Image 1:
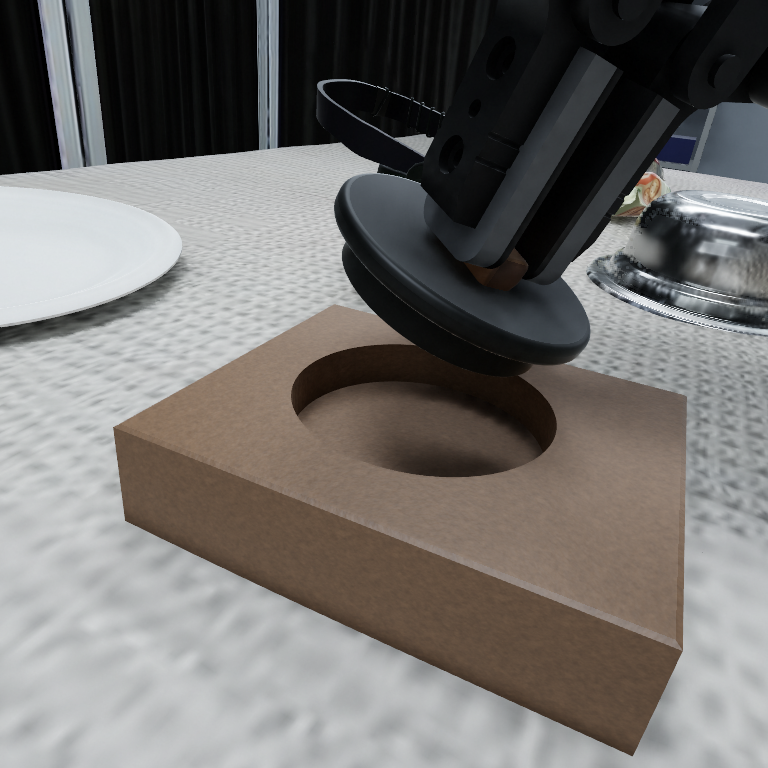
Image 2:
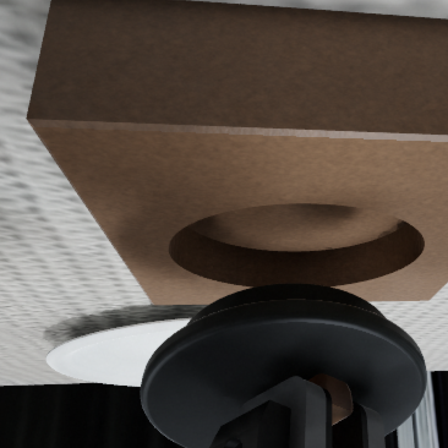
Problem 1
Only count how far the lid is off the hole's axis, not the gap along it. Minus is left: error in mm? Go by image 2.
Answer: -2.8 mm
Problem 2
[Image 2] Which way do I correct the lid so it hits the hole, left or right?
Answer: right
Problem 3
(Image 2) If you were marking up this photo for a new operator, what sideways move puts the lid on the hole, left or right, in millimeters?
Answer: Right, 2.8 mm
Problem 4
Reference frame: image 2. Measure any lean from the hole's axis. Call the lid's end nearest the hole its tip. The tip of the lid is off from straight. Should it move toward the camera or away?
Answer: toward
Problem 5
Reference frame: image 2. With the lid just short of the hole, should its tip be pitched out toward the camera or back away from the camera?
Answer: Out toward the camera
